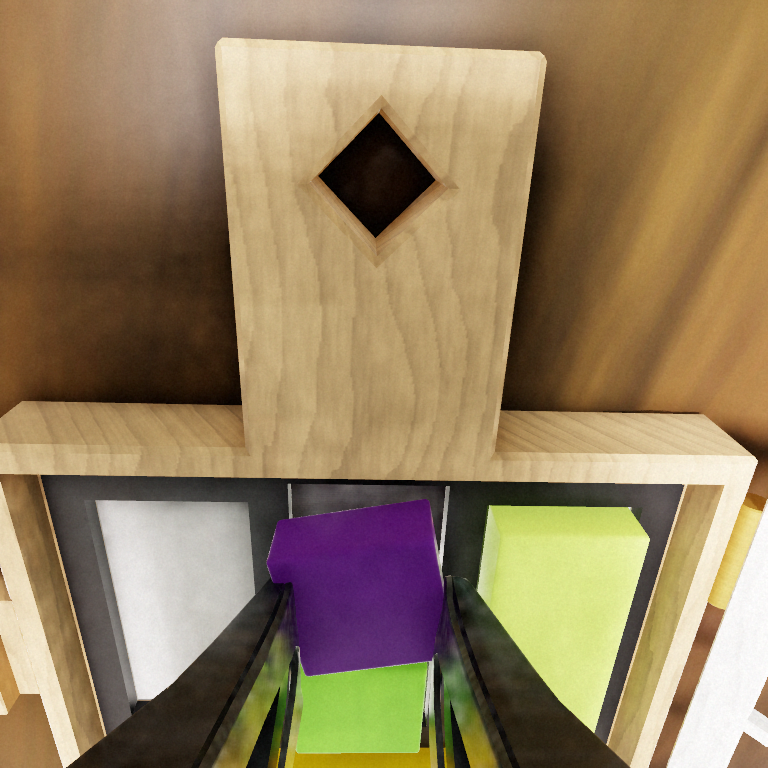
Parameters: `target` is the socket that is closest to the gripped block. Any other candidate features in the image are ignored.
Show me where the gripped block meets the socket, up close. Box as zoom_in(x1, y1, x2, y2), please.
zoom_in(220, 390, 560, 730)
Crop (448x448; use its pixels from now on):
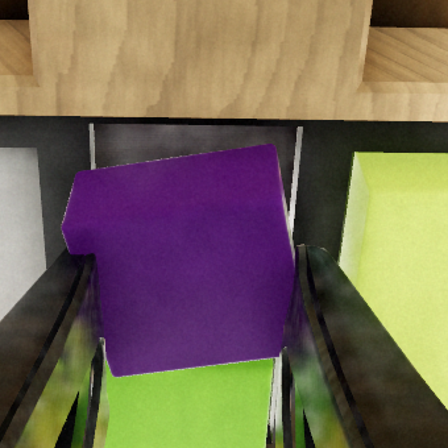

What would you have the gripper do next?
Twist the gripped block 12° clockwise, as seen from its rear end. Then slide it straight in.

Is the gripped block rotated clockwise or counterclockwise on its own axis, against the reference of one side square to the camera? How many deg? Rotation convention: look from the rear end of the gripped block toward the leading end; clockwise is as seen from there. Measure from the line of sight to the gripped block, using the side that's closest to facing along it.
counterclockwise, 13°

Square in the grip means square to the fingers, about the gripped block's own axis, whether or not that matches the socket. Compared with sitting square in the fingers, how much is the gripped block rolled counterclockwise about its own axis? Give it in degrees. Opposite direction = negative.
12
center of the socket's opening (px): (194, 209)
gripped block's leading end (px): (193, 232)
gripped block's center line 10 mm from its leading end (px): (190, 288)
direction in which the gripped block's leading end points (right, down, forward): [0.00, -0.42, 0.91]

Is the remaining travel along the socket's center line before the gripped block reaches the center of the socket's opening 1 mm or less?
no
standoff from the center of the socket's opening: 4.8 mm
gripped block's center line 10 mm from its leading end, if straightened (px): (193, 287)
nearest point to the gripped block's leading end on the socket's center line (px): (194, 232)
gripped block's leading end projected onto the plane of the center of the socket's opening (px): (193, 209)
